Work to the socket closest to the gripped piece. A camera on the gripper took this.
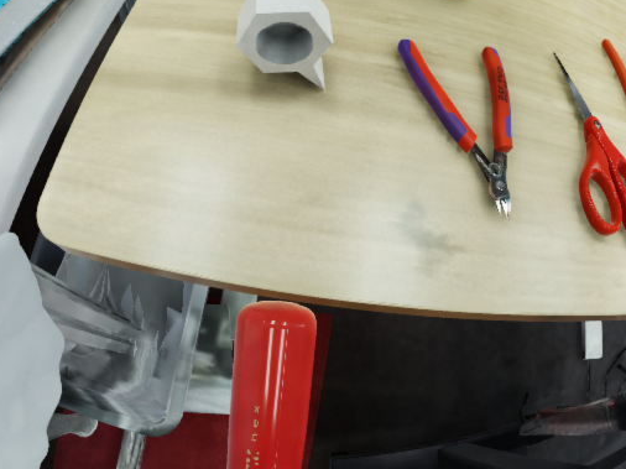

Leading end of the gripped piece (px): (278, 301)
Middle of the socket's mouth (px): (284, 44)
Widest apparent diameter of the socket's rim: 59 px
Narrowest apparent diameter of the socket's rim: 42 px
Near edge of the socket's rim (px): (284, 22)
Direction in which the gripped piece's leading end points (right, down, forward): [0.07, -0.97, 0.22]
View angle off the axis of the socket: 44 degrees
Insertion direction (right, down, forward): [0.03, -0.88, 0.46]
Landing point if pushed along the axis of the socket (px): (278, 44)
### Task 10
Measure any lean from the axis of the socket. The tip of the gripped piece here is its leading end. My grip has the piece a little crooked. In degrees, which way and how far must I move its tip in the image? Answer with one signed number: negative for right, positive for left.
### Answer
3°
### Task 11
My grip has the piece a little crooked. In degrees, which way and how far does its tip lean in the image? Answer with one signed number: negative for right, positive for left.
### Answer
-3°
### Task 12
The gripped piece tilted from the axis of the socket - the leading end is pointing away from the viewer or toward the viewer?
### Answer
Toward
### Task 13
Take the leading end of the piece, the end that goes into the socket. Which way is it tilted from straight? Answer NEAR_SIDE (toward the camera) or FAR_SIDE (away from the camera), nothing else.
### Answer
NEAR_SIDE
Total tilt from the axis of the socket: 15 degrees
